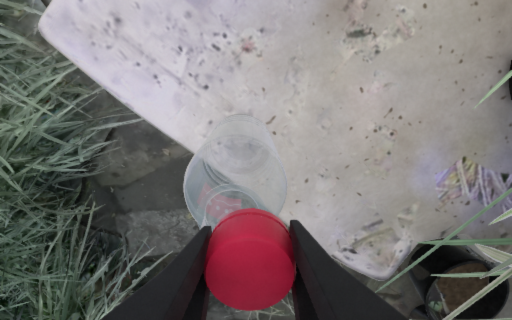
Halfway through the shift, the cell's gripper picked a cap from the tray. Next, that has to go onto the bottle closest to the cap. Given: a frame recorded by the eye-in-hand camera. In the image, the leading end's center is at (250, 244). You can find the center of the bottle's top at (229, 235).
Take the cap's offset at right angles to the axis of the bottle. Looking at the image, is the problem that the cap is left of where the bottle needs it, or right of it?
It's right of it.
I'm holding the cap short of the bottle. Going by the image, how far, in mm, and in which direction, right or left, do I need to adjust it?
9 mm, left
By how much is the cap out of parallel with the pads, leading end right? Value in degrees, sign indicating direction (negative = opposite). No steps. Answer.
0
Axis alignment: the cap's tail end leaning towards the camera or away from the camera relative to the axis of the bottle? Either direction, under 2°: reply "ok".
Away
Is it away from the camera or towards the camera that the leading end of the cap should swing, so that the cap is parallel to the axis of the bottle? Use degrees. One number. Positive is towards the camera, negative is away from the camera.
-3
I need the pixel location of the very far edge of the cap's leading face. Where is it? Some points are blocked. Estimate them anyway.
(248, 277)
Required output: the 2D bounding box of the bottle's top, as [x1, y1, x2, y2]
[199, 207, 259, 261]
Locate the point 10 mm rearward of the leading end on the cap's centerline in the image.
(250, 261)
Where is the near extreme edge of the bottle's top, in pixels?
(231, 207)
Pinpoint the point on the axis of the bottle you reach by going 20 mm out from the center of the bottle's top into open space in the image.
(226, 265)
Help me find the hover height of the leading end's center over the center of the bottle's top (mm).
7 mm
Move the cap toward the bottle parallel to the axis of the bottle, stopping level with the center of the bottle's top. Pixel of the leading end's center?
(250, 235)
